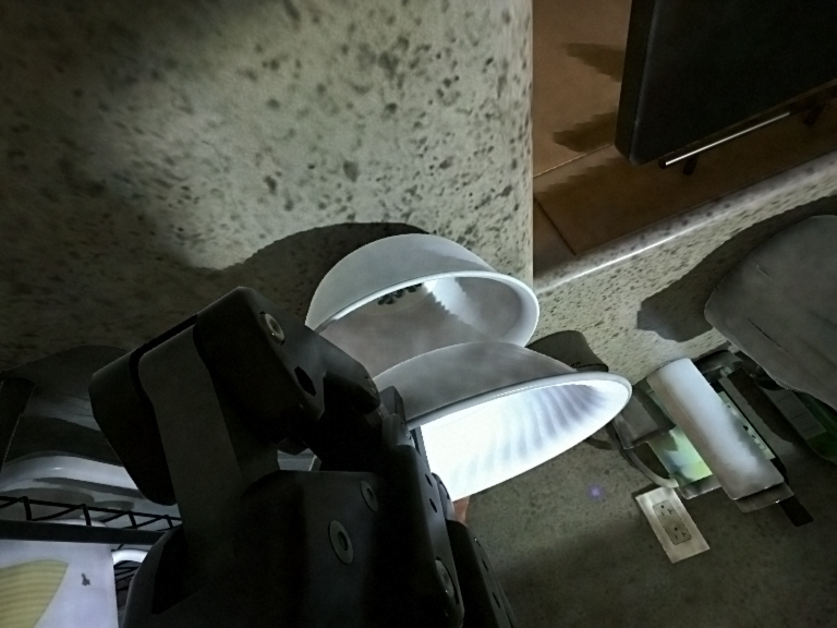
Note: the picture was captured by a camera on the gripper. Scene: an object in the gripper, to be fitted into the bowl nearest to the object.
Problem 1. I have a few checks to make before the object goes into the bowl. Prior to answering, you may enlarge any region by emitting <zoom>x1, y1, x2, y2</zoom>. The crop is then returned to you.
<zoom>170, 90, 660, 580</zoom>
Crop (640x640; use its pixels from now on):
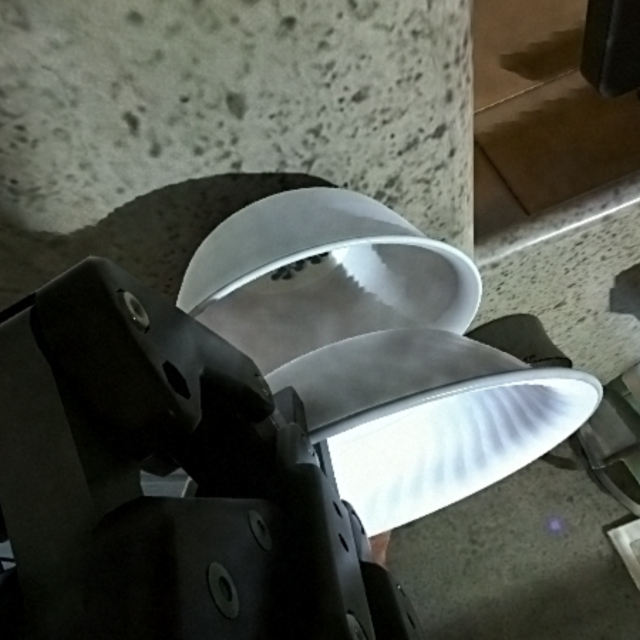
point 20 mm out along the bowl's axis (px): (340, 394)
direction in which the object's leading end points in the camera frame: [-0.31, -0.79, 0.53]

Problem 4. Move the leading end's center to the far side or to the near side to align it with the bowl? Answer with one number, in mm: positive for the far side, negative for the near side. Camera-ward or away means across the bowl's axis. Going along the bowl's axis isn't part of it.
-8.6

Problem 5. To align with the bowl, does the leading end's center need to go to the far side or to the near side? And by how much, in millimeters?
8.6 mm to the near side
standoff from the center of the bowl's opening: 17.4 mm
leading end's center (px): (343, 395)
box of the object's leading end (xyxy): [222, 325, 458, 450]
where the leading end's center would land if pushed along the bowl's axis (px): (331, 361)

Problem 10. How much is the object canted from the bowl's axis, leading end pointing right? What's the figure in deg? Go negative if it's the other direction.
0
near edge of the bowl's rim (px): (292, 263)
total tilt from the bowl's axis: 1 degree
